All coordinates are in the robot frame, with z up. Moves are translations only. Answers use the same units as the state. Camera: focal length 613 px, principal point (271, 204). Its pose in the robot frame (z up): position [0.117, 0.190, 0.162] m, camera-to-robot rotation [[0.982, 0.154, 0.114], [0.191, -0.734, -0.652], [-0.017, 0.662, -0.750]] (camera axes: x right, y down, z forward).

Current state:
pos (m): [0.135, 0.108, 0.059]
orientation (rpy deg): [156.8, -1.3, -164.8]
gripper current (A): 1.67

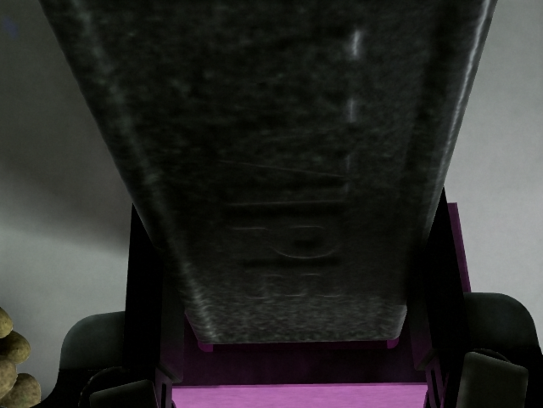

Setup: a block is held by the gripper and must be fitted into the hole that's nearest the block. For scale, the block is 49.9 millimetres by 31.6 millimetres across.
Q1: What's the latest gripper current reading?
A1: 1.67 A
